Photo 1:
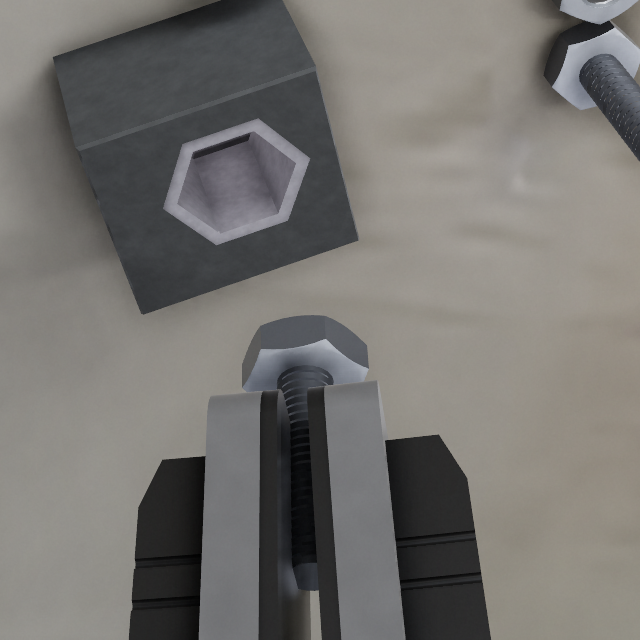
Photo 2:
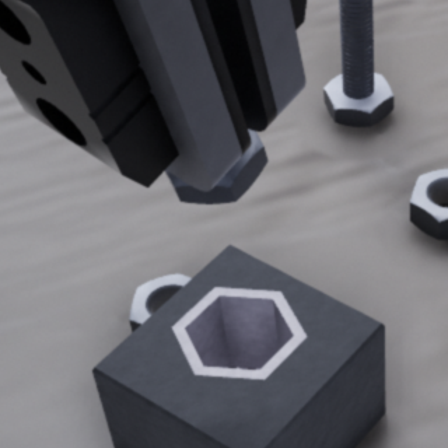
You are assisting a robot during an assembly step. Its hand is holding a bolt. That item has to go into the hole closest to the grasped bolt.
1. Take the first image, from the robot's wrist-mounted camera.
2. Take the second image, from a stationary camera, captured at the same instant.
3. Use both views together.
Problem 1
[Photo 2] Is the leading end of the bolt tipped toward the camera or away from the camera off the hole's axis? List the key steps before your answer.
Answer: Leading end at (214, 163)
10 mm back along its center line: (196, 113)
If it were straight, that would be at (205, 97)
The difference has a component of 12.6 px toward the camera
At about 5.48 px/mm, that's 12.6 / 5.48 = 2.3 mm
Its back end leans asin(2.3 / 10) = 13° that way, so its leading end points away from the camera
Answer: Away
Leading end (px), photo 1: (303, 350)
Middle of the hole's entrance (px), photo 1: (236, 183)
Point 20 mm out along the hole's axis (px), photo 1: (278, 290)
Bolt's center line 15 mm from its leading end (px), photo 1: (308, 471)
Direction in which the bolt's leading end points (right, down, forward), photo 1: [0.00, -0.70, 0.72]
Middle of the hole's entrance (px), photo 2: (239, 331)
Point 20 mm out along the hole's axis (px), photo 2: (224, 227)
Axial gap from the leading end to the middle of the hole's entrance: 30.2 mm
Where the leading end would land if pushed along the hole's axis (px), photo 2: (238, 330)
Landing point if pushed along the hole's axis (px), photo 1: (238, 181)
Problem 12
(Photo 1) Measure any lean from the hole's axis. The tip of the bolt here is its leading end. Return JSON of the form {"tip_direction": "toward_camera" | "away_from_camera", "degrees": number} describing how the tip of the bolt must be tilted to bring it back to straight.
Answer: {"tip_direction": "away_from_camera", "degrees": 4}
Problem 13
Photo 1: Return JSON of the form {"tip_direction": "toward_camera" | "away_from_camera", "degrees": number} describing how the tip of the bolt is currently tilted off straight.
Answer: {"tip_direction": "toward_camera", "degrees": 4}
